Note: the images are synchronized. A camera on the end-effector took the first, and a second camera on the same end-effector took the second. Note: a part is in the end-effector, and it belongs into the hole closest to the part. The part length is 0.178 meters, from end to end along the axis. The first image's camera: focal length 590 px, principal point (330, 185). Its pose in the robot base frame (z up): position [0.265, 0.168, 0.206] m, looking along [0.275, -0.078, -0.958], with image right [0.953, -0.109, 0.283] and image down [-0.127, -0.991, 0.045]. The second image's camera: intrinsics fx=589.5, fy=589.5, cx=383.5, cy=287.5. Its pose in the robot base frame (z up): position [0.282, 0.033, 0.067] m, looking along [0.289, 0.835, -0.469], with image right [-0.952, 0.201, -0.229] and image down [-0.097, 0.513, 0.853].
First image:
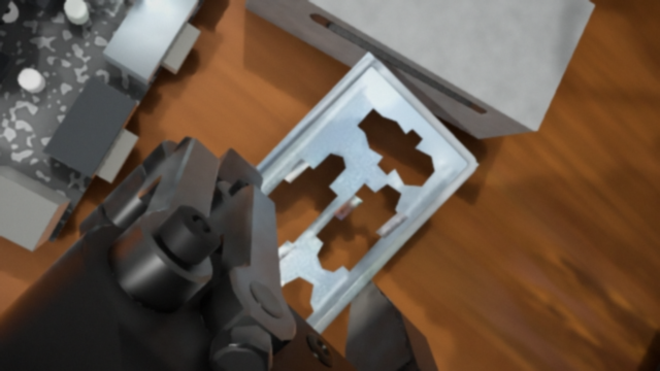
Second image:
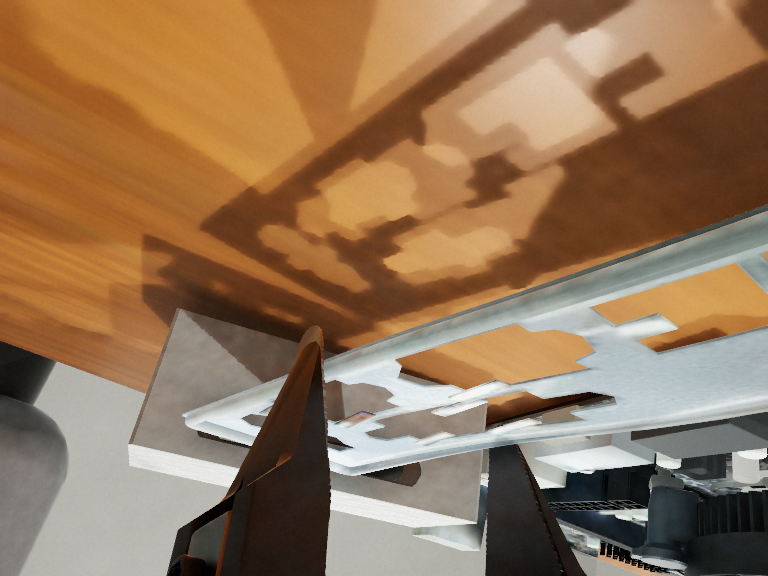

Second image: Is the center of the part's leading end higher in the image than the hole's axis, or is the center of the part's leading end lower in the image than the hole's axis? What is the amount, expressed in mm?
lower, 1 mm

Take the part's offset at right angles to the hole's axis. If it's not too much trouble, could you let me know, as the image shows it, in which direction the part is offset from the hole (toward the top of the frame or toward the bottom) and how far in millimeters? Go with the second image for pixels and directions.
Toward the bottom of the frame, 1 mm

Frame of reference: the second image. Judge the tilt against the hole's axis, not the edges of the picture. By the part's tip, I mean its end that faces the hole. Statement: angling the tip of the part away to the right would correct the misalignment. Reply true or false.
true

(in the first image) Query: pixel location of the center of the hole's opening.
(400, 65)

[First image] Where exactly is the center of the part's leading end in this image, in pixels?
(428, 107)

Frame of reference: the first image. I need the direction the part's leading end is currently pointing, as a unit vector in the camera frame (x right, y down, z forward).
[0.69, -0.72, 0.09]

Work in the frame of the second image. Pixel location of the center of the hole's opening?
(315, 452)

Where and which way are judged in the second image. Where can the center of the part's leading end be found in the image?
(272, 449)

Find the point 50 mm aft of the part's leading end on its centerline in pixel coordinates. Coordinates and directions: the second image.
(399, 418)

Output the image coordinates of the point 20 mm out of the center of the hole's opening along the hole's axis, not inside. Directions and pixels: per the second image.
(336, 441)

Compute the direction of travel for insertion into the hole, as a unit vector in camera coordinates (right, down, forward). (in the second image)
[-0.36, 0.37, 0.85]

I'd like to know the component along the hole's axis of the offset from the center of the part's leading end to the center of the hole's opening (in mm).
9 mm

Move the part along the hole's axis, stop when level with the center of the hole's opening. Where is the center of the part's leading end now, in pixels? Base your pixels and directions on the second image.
(266, 453)

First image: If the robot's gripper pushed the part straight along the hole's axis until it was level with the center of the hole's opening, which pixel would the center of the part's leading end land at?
(439, 83)

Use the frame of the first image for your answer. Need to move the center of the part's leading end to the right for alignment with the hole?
no
